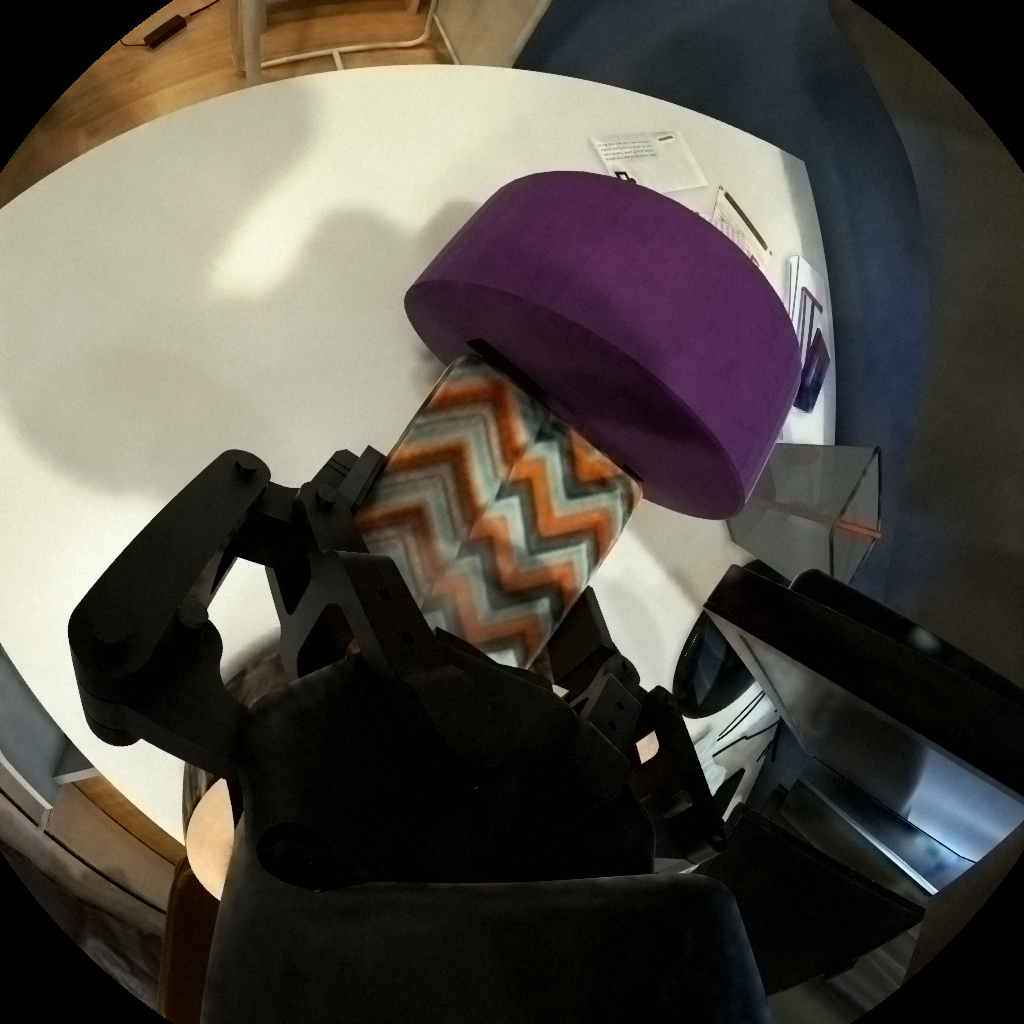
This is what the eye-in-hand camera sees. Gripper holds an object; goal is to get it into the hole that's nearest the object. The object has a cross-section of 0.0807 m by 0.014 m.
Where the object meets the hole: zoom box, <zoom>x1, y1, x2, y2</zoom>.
<zoom>260, 200, 760, 700</zoom>
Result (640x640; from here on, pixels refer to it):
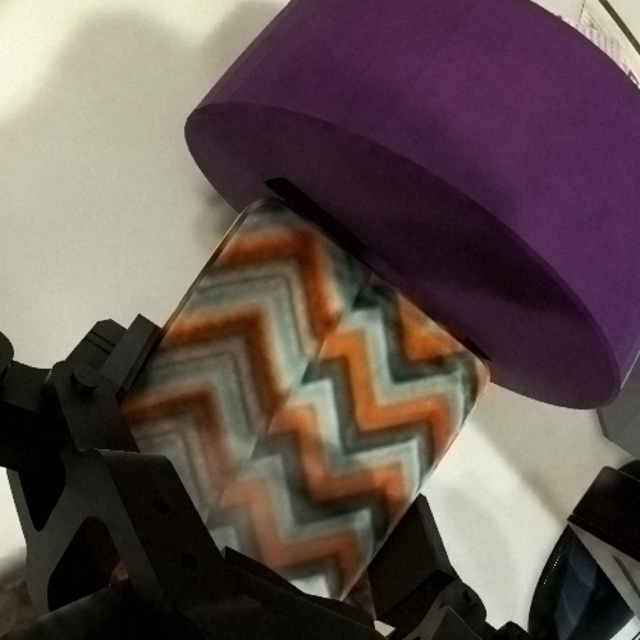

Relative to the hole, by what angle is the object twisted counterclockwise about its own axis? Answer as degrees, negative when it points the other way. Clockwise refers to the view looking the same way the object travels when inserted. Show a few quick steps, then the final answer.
Across its leading end, its midline runs from [269, 195] to [481, 362]
Matched to the hole, that would run from [277, 191] to [467, 357]
So it's rolled about 11° counterclockwise
Final answer: 11

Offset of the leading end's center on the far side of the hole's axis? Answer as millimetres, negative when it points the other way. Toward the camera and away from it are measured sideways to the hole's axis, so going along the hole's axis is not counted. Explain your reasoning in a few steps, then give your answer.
Leading end at [384, 283], hole at [389, 277]
Gap along the axis ≈ 2.5 mm
Pushed straight in, it lands at [390, 275]
Its miss has a component of 1.7 px towards the camera
Scale that way ≈ 0.95 px/mm
Offset = 1.7 / 0.95 = 1.8 mm
Final answer: -1.8

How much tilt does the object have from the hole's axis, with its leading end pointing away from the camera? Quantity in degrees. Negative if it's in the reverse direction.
0
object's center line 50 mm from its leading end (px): [277, 442]
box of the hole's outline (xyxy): [261, 176, 493, 362]
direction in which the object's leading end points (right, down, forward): [0.56, -0.83, 0.00]
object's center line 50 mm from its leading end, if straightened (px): [279, 444]
